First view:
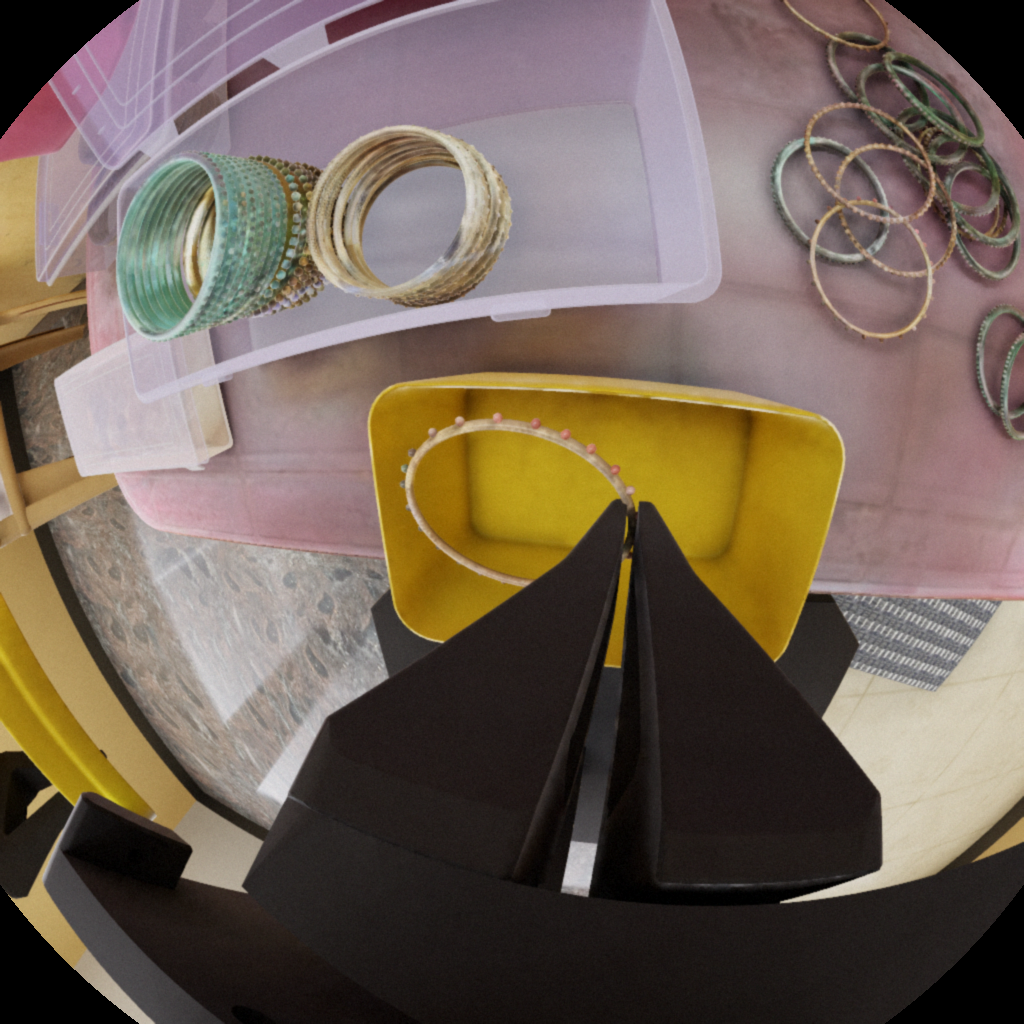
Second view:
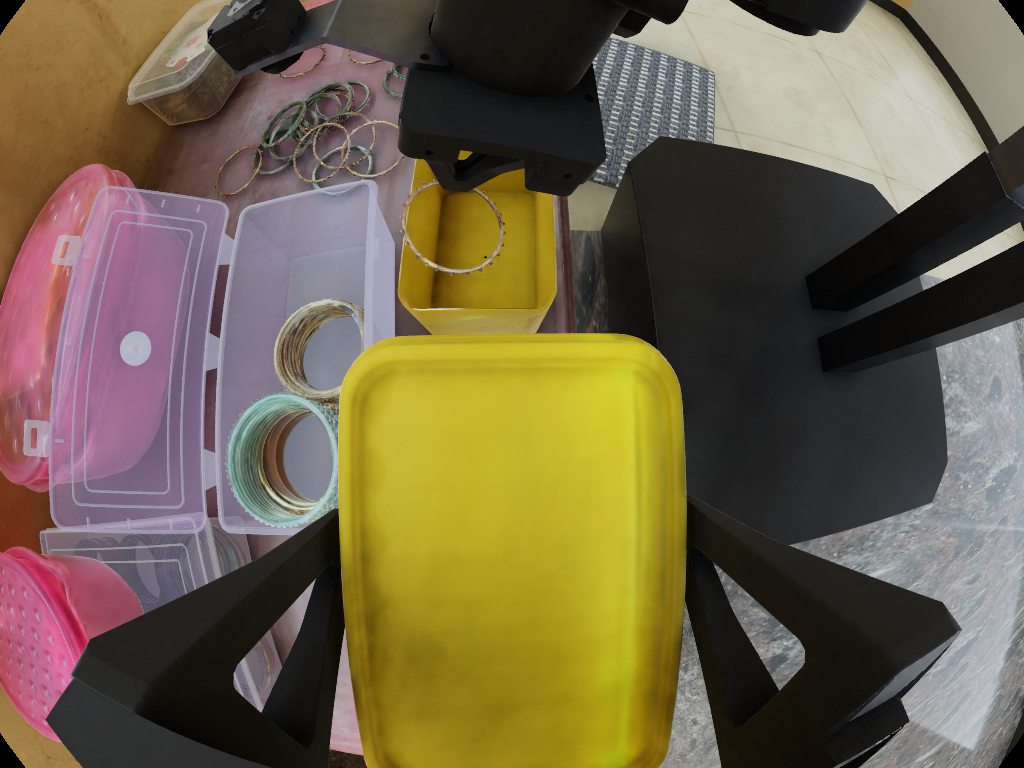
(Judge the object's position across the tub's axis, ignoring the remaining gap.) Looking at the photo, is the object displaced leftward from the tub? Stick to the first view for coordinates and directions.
Yes
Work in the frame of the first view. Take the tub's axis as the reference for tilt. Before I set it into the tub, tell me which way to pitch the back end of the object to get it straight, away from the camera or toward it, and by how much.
Toward the camera by 24°
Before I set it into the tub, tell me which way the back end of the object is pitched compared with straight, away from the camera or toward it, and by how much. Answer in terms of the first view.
Away from the camera by 24°
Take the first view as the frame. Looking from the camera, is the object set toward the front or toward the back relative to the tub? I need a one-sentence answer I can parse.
It is set toward the front.
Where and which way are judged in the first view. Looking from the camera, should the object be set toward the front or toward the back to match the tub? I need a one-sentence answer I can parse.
It should be set toward the back.
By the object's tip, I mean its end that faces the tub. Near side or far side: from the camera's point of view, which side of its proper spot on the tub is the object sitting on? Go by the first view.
Near side
